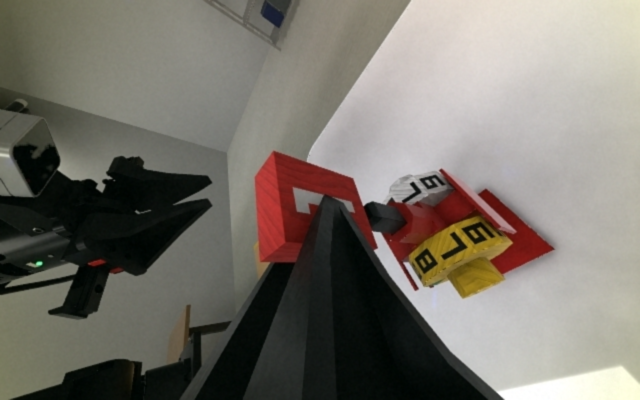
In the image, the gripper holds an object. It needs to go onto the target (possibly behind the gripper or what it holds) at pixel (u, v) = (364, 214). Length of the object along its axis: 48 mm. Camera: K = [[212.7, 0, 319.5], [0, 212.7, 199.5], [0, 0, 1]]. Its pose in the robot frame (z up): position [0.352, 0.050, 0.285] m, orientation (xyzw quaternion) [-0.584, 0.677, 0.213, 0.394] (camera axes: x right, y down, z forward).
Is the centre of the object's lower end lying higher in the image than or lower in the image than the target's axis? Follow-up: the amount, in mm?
3 mm lower
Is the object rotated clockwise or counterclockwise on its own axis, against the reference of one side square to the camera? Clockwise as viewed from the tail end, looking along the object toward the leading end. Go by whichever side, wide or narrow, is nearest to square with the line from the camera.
Counterclockwise
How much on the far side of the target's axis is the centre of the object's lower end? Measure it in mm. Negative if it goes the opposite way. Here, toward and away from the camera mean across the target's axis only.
+2
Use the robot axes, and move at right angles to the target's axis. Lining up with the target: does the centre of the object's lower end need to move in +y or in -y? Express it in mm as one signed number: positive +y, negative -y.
-3
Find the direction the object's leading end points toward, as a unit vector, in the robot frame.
[0.00, 0.01, -1.00]
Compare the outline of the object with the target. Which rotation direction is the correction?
Counterclockwise
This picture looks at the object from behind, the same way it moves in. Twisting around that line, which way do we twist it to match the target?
Counterclockwise.
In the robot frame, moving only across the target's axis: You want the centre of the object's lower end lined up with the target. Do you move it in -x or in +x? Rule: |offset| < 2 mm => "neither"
+x
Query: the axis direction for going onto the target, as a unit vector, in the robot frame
[0.00, 0.00, -1.00]
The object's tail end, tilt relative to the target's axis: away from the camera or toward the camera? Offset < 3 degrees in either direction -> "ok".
ok
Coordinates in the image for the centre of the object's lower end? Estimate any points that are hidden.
[351, 218]
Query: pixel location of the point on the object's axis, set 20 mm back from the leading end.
[322, 213]
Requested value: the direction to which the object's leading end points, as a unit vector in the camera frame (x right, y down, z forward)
[0.77, 0.18, 0.61]
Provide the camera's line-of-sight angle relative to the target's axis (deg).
41
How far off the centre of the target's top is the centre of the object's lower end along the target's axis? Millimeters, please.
7 mm
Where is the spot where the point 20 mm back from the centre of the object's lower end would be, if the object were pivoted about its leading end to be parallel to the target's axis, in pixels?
[322, 213]
